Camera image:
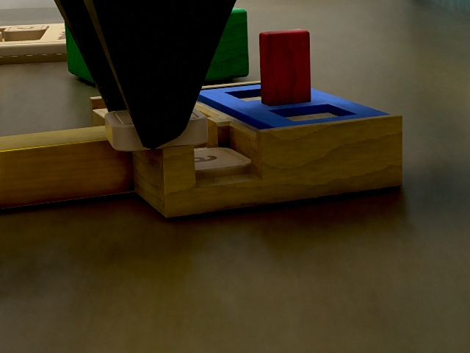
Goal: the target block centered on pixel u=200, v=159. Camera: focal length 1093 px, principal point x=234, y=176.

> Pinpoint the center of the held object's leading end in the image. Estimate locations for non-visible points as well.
x=156, y=139
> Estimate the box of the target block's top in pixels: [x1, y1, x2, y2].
[145, 145, 259, 173]
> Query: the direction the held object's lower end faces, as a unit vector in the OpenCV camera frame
[0.04, 0.97, 0.23]
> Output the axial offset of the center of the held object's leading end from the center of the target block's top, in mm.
10.1 mm
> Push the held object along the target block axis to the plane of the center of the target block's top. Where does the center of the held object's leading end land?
x=158, y=172
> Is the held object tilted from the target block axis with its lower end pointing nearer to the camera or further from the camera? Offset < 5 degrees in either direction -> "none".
none
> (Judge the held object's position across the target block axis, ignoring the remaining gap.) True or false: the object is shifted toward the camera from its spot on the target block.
True
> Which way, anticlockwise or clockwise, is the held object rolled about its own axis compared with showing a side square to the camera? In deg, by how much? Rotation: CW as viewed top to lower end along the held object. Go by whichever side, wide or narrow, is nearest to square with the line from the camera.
Anticlockwise, 8 degrees
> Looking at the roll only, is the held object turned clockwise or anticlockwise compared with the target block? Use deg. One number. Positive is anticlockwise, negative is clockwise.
-8
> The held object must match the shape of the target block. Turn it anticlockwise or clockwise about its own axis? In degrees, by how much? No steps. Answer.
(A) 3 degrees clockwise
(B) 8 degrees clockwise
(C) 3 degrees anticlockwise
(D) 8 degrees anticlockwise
D
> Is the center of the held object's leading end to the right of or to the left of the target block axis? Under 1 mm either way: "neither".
Left
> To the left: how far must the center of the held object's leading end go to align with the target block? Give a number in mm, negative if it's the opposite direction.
-13.3
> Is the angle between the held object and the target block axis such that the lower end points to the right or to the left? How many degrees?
0 degrees
